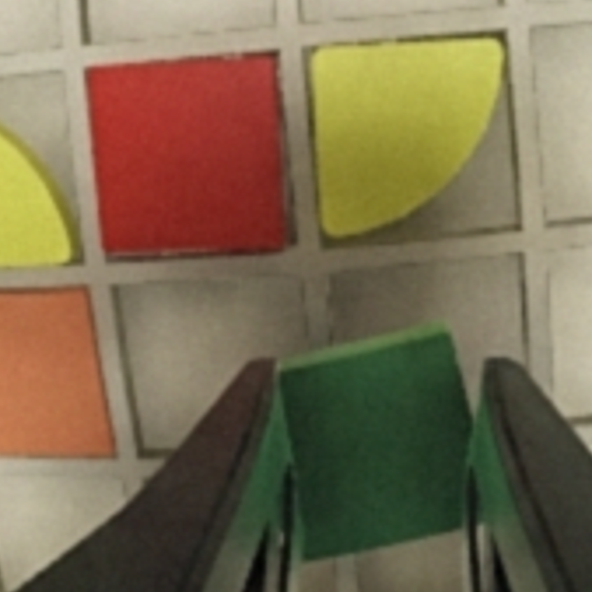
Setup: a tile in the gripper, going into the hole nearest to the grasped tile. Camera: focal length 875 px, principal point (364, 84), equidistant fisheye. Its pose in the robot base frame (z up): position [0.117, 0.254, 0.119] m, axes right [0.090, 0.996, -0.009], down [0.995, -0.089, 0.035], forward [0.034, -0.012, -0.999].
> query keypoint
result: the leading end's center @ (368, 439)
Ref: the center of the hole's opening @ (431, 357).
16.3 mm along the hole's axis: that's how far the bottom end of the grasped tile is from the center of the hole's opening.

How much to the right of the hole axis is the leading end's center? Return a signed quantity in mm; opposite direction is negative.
-8.9

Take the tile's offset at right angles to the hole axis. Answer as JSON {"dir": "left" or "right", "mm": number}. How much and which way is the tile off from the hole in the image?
{"dir": "left", "mm": 8.9}

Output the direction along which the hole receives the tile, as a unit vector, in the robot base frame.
[0.00, 0.00, -1.00]

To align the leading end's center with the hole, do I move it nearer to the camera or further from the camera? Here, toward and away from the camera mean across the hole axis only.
nearer

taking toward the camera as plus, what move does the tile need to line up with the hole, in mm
+3.9 mm

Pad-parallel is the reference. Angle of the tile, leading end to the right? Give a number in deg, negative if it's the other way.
0
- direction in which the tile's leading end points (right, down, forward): [0.02, -0.02, 1.00]

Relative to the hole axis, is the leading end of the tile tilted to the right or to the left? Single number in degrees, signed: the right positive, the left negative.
0

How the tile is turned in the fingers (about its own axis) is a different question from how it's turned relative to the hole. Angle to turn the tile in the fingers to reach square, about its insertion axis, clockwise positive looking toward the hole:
+14°

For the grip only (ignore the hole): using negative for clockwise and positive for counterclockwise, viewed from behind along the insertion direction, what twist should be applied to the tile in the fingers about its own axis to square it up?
-14°
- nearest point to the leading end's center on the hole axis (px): (440, 403)

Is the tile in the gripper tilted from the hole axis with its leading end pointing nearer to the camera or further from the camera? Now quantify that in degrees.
further, 1 deg

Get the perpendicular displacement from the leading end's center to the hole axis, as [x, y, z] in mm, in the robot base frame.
[-3.9, 8.9, 0.0]

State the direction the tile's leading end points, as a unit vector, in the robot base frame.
[0.01, 0.01, -1.00]
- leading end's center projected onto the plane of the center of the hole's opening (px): (368, 389)

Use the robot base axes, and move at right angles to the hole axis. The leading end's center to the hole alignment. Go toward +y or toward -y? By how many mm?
+y, 8.9 mm

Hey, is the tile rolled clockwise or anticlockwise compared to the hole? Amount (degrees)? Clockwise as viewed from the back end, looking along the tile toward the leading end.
anticlockwise, 9 deg

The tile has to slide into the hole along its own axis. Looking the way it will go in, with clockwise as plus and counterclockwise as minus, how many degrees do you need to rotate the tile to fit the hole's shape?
+9°

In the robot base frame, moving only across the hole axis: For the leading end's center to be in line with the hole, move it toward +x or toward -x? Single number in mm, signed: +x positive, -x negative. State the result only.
-3.9
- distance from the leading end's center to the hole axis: 9.7 mm
